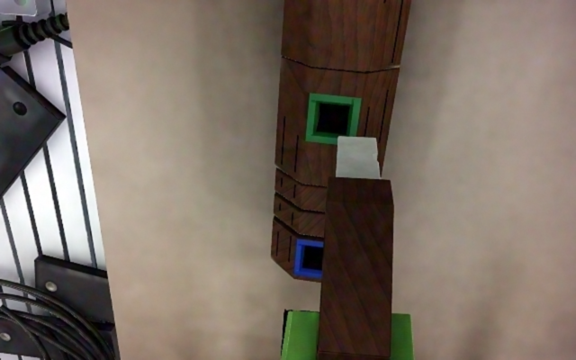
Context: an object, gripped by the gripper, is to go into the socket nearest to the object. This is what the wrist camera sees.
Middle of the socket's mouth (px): x=332, y=120
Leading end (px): x=355, y=148
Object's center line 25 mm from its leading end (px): x=356, y=188
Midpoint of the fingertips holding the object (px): x=348, y=352
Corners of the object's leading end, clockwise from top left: x=341, y=134, x=372, y=135, x=370, y=162, x=339, y=161
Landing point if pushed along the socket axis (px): x=356, y=110

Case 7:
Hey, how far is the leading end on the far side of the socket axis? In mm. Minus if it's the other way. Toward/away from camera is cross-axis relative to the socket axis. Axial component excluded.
-5.0

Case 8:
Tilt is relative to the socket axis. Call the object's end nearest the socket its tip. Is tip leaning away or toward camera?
toward

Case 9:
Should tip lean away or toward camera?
away

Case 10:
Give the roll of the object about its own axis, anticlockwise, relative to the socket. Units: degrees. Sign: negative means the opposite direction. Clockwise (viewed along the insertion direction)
4

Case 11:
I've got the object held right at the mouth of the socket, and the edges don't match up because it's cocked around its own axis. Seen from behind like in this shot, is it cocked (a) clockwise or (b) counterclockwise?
b
